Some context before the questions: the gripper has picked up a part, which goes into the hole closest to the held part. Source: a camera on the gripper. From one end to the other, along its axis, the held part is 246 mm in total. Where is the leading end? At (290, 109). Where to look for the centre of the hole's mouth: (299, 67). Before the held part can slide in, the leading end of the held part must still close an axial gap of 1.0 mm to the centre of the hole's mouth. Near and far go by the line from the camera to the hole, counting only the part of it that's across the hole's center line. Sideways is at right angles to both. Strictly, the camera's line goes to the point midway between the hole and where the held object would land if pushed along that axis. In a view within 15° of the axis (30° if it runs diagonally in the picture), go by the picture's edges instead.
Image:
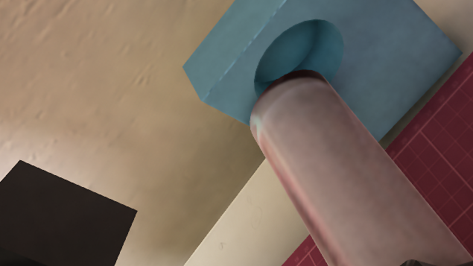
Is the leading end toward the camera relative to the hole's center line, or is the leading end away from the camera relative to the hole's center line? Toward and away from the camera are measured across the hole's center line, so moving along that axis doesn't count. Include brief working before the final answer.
Leading end at (290, 109), hole at (299, 67)
Gap along the axis ≈ 1.0 mm
Pushed straight in, it lands at (289, 108)
Its miss has a component of 25.2 px away from the camera
Scale that way ≈ 1.59 px/mm
Offset = 25.2 / 1.59 = 15.8 mm
Answer: away
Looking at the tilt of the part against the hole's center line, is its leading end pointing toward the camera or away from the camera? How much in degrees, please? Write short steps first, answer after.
If it were straight, the part would be seen about 44° from end-on
It's seen about 42° from end-on
Its back end leans 44 - 42 = 2° toward the camera, so its leading end points away from the camera
Answer: away, 2 degrees
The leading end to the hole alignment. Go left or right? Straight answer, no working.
right
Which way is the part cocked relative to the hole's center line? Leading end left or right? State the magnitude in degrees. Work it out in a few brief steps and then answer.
Leading end at (290, 109)
50 mm back along its center line: (337, 177)
If it were straight, that would be at (341, 178)
The difference has a component of 2.1 px left
At about 2.47 px/mm, that's 2.1 / 2.47 = 0.9 mm
Its back end leans asin(0.9 / 50) = 1° that way, so its leading end points right
Answer: right, 1 degree
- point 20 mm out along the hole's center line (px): (320, 91)
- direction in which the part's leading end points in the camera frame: [-0.36, -0.58, 0.73]
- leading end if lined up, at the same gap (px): (300, 68)
